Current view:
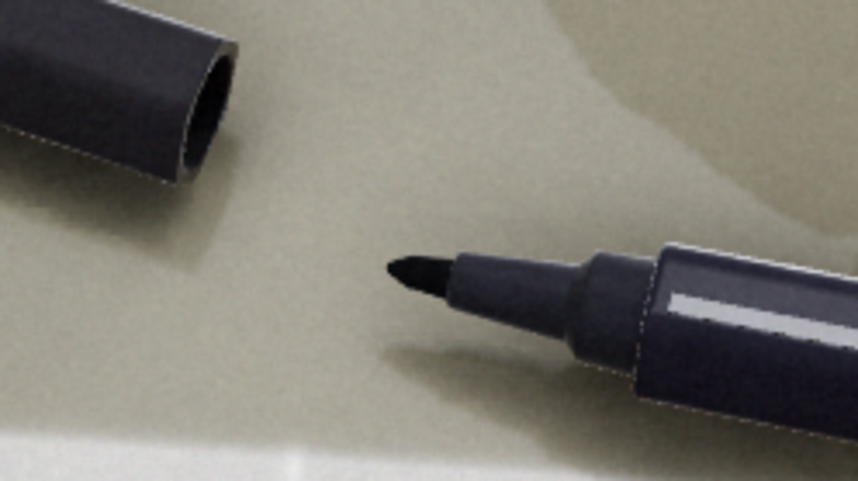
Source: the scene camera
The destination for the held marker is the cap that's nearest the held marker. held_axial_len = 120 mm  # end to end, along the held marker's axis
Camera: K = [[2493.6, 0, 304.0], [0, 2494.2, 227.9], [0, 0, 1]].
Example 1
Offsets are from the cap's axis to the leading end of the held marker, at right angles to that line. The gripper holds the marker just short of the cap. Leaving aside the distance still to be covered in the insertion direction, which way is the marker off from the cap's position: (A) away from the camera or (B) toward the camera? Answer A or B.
B

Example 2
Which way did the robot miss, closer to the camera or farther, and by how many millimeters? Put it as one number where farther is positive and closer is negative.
-3.5 mm
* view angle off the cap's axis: 77°

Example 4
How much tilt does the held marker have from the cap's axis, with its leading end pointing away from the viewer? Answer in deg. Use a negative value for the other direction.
3
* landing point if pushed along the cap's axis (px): (168, 192)
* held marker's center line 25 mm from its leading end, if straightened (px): (753, 391)
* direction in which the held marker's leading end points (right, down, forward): [-0.96, -0.19, 0.22]

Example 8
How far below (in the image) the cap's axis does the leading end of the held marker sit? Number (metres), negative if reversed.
0.0059

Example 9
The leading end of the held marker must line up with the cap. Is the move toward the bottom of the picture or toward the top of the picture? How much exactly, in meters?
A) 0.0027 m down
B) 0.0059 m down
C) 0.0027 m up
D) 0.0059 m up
D
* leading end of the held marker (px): (385, 266)
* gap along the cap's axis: 0.0155 m

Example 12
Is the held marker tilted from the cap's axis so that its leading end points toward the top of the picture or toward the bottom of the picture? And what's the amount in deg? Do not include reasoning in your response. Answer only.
down, 8°
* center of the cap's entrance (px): (207, 112)
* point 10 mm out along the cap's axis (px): (345, 158)
